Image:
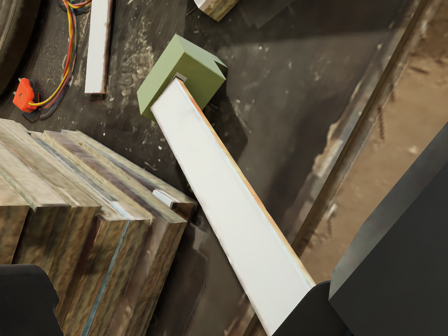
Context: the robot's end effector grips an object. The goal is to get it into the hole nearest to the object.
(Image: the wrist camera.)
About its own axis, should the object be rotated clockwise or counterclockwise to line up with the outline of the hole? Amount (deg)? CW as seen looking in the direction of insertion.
Counterclockwise, 5°

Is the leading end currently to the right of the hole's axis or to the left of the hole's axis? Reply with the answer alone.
Left

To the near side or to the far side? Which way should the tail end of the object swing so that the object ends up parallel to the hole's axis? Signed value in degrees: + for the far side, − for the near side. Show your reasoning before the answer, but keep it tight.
If it were straight, the object would be seen about 27° from end-on
It's seen about 38° from end-on
Its tail end leans 38 - 27 = 11° to the far side, so its leading end points to the near side
=> -11

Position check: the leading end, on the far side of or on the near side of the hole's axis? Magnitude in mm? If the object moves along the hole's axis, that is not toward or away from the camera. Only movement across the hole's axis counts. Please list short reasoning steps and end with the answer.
Leading end at [165, 94], hole at [168, 94]
Gap along the axis ≈ 9.9 mm
Pushed straight in, it lands at [163, 88]
Its miss has a component of 7.3 px to the near side
Scale that way ≈ 1.33 px/mm
Offset = 7.3 / 1.33 = 5.5 mm
=> Near side, 5.5 mm
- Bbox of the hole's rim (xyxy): [152, 75, 184, 112]
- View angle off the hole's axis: 27°
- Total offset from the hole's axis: 5.8 mm
